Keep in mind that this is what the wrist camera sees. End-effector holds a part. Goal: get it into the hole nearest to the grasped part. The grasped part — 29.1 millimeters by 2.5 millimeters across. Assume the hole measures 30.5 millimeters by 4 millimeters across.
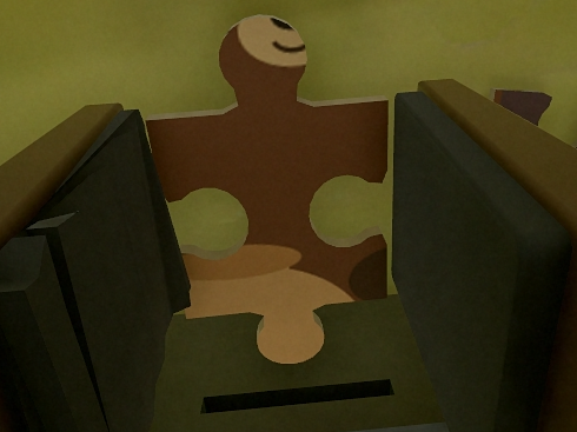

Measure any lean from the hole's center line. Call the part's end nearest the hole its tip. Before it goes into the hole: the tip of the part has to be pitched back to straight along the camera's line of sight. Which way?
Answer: Toward the lens

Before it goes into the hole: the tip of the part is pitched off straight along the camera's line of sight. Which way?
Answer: Away from the lens

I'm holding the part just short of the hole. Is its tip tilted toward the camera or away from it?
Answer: Away from the camera.
